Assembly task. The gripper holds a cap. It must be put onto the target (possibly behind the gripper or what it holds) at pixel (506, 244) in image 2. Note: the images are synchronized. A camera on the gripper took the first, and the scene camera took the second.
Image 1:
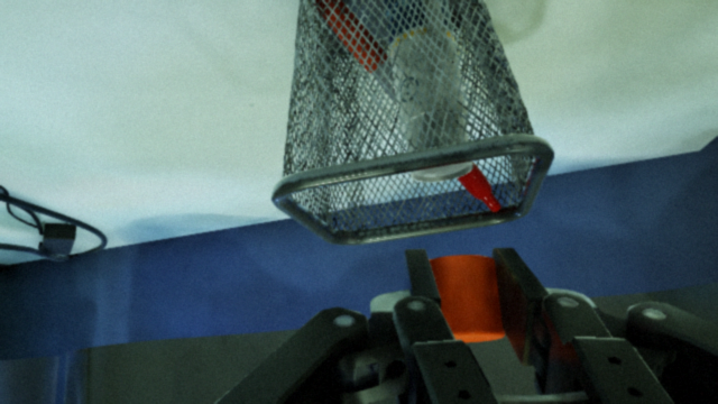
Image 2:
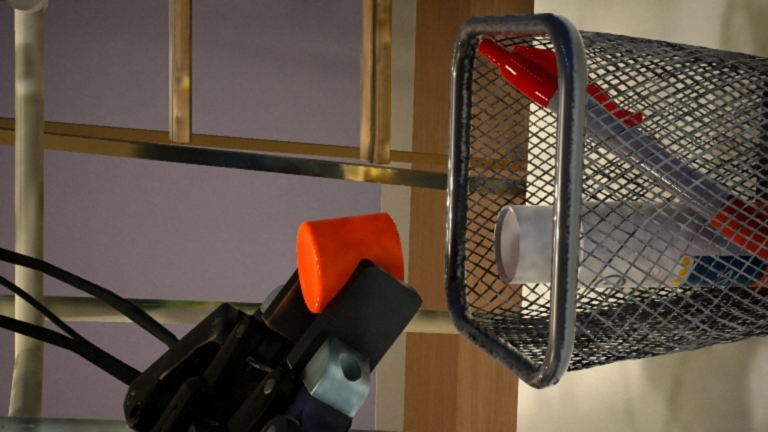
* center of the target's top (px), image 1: (441, 172)
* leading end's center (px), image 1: (456, 264)
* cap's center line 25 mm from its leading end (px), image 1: (463, 338)
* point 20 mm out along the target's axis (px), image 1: (449, 223)
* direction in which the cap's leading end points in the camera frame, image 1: [-0.02, -0.93, 0.37]
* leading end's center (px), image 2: (390, 257)
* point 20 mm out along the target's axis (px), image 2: (442, 244)
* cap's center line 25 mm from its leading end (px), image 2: (307, 267)
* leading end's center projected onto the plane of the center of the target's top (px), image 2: (505, 256)
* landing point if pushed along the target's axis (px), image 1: (441, 168)
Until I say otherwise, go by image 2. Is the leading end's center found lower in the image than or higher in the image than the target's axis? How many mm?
lower, 3.8 mm
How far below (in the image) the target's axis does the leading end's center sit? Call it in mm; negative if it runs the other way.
3.8
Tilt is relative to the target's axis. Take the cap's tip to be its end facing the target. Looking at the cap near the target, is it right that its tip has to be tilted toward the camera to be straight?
Yes
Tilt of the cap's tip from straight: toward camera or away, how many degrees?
Away, 2.3°
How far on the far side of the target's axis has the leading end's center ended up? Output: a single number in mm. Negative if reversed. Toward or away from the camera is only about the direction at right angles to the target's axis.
0.7
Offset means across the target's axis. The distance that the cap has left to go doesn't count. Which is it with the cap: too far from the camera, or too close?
Too far from the camera, 0.7 mm.
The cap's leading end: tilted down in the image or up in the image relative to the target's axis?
up
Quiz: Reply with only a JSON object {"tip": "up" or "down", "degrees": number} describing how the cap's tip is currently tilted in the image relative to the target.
{"tip": "up", "degrees": 5.9}
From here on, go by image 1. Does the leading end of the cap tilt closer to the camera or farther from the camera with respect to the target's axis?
farther
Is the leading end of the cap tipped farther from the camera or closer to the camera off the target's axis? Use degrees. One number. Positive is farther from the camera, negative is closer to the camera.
5.4
